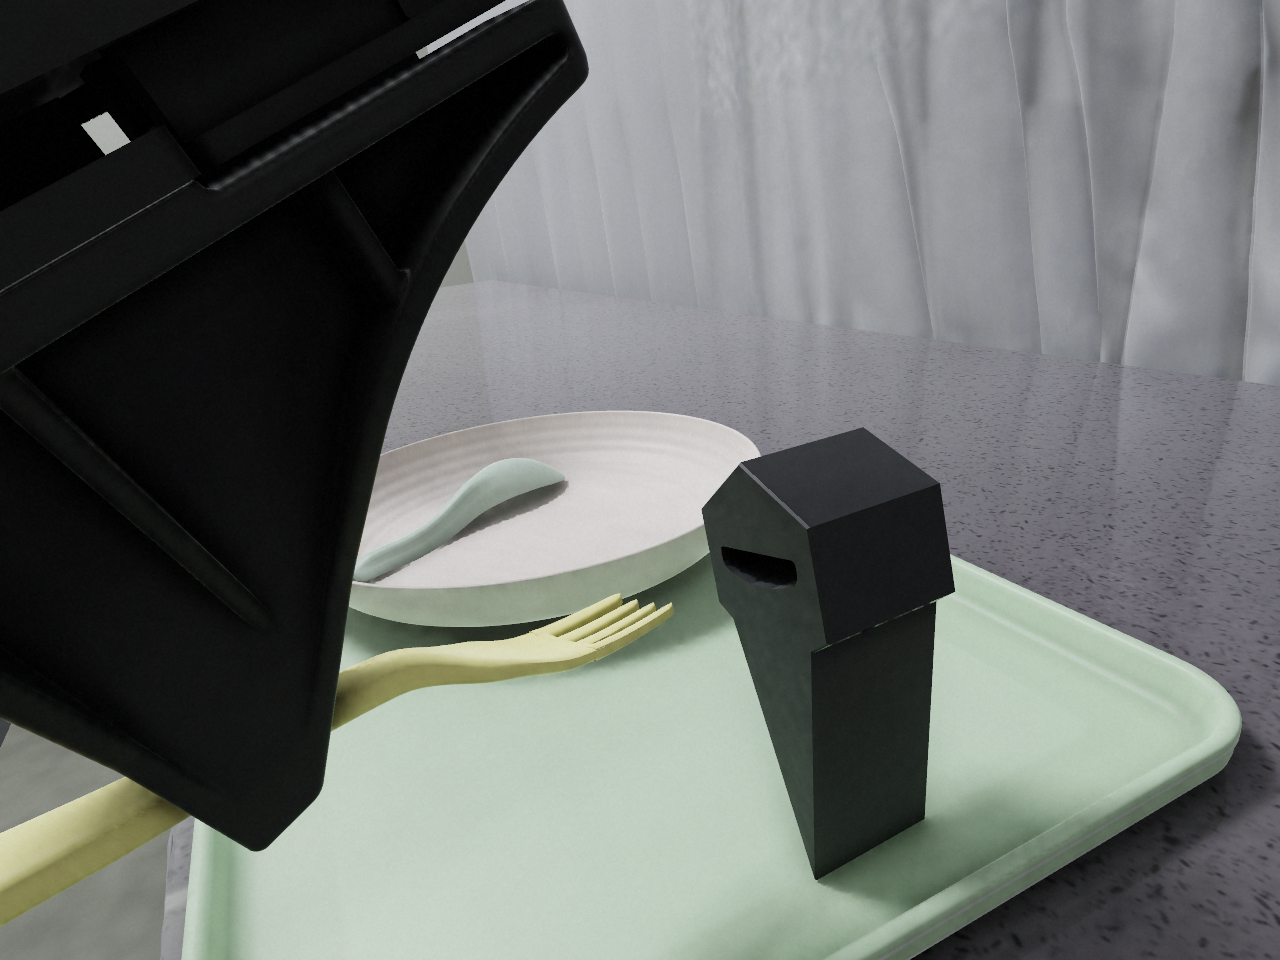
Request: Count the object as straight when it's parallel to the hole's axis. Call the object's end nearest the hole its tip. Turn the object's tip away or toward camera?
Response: toward

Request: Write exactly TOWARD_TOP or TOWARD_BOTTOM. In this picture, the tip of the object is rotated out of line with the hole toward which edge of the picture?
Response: TOWARD_TOP

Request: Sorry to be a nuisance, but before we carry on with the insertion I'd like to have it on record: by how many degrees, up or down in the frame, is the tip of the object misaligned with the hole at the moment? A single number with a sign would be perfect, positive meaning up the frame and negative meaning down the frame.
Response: +8°

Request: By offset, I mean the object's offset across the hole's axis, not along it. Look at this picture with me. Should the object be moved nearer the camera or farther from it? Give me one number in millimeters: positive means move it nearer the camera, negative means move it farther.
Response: +14.0 mm

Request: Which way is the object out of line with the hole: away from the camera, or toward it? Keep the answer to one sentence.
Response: It is out of line away from the camera.

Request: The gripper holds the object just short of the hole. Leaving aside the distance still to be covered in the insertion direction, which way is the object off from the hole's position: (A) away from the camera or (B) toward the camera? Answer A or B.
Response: A
